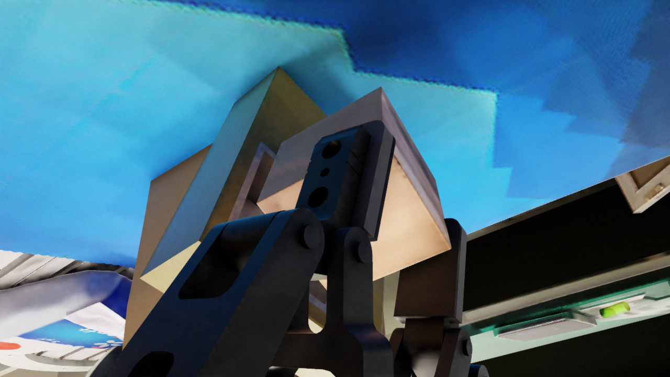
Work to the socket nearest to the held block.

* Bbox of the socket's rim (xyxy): [231, 150, 339, 304]
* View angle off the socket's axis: 53°
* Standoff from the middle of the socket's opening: 12.7 mm
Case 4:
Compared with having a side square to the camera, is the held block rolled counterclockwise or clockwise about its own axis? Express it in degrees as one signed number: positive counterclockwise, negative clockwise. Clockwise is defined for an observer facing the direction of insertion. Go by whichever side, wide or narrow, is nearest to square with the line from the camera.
26
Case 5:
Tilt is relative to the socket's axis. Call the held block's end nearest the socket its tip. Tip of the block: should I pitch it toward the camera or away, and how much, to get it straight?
Away, 12°
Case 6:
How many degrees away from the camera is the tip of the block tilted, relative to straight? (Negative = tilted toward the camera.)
-12°
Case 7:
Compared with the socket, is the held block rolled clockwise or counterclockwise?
Clockwise
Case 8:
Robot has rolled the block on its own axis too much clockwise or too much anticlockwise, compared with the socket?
clockwise
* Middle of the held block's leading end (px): [305, 215]
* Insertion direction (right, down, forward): [-0.75, 0.43, 0.51]
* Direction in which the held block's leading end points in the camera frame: [-0.84, 0.42, 0.33]
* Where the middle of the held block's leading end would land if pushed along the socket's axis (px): [283, 227]
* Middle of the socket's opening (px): [293, 224]
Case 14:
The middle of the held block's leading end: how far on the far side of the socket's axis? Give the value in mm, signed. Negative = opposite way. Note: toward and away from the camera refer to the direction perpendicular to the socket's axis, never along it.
-7.1
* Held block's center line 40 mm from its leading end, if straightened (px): [384, 170]
